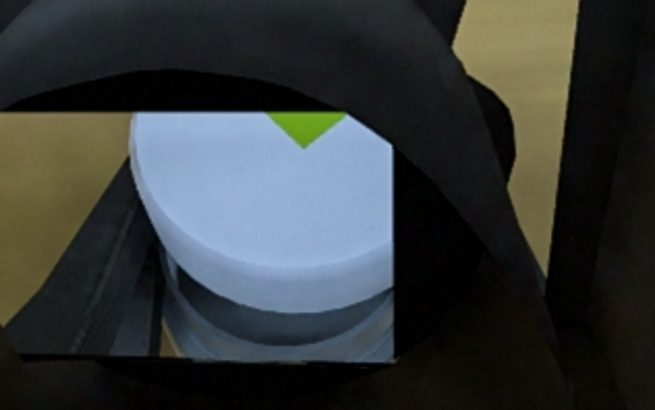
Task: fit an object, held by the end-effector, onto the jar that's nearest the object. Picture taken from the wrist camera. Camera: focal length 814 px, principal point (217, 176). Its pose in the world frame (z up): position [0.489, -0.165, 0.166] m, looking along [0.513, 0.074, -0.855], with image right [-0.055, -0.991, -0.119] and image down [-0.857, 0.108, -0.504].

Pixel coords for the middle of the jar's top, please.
(284, 229)

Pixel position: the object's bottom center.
(296, 168)

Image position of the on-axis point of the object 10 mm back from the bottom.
(294, 133)

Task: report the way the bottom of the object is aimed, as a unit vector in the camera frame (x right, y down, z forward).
[0.12, 0.48, 0.87]

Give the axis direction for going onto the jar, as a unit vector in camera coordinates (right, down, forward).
[0.12, 0.50, 0.86]

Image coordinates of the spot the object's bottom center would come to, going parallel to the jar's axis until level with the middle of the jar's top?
(299, 202)

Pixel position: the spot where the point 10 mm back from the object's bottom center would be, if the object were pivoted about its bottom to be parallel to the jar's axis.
(294, 132)

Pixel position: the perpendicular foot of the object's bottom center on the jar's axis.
(281, 197)

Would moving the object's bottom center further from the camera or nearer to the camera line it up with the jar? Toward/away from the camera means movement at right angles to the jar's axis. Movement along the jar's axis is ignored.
nearer

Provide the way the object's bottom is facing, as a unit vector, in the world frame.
[0.03, 0.00, -1.00]

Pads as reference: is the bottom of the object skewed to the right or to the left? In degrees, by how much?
0 deg

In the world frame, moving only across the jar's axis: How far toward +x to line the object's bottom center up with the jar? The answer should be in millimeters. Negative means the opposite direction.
-4.7

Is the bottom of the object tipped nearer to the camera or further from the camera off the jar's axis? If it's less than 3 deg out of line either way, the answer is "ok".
ok

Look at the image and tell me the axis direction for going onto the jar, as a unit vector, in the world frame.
[0.00, 0.00, -1.00]

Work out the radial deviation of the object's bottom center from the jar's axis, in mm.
5.5 mm
